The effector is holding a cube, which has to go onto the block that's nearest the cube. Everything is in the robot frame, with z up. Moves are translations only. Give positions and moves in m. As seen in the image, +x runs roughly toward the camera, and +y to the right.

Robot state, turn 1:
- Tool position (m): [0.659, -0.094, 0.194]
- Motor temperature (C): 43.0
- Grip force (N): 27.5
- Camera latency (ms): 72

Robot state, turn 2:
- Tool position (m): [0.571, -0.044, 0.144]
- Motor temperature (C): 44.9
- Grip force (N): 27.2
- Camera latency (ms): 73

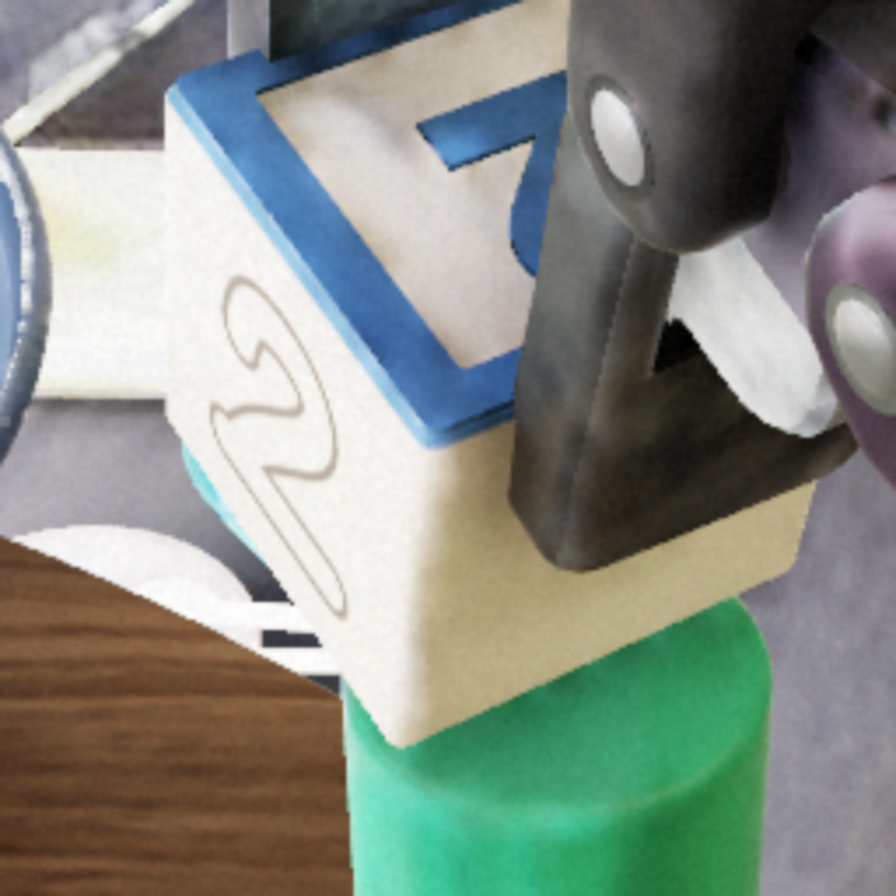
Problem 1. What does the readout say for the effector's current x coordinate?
0.571
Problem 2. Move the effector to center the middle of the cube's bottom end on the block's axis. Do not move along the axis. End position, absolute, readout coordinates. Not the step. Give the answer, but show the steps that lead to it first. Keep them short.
Now at [0.571, -0.044, 0.144]
Move by [0.007, 0.005, 0.000]
x: 0.571 + 0.007 = 0.578
y: -0.044 + 0.005 = -0.039
z: 0.144 + 0.000 = 0.144
Answer: [0.578, -0.039, 0.144]
